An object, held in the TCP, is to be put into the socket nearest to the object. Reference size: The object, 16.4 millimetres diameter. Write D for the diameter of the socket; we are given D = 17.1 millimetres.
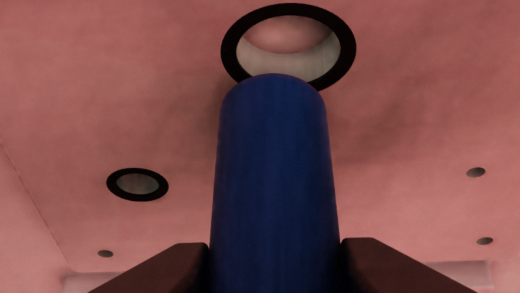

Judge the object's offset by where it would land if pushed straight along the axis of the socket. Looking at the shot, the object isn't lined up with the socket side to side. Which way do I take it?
Right
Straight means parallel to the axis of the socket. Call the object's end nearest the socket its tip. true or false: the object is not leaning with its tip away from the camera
false
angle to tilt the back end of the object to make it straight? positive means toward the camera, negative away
-12°
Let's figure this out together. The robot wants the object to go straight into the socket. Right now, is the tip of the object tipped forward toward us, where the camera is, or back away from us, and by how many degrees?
Back away from us, 12 degrees.
